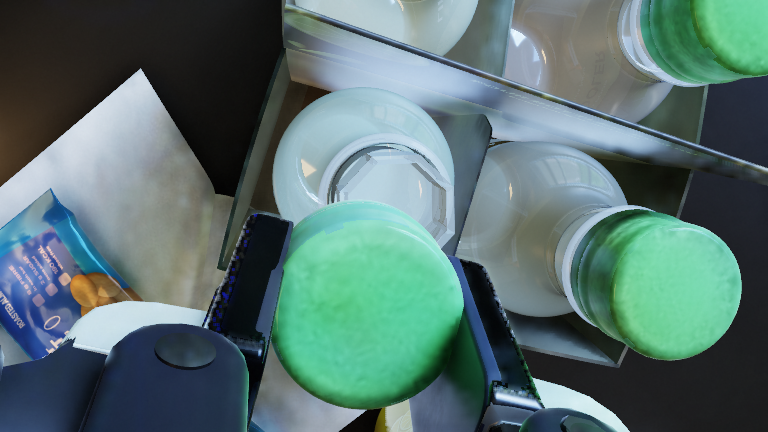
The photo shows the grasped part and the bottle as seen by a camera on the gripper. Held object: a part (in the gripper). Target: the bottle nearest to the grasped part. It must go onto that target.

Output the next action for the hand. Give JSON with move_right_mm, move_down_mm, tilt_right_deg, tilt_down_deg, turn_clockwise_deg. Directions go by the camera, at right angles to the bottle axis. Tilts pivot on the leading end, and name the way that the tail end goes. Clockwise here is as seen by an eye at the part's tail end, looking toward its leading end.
{"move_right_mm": 7.9, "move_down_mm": -8.8, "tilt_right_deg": 0, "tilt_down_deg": 0, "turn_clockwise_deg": 0}
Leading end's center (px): [357, 285]
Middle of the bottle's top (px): [398, 213]
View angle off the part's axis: 14°
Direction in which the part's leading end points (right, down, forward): [-0.11, -0.14, 0.98]
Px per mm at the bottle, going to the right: 5.9
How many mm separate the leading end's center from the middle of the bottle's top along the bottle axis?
Unclear when looking along the axis: probably 4 to 17 mm. A look from the side would help.
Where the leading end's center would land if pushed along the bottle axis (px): [351, 265]
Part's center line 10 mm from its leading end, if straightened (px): [363, 302]
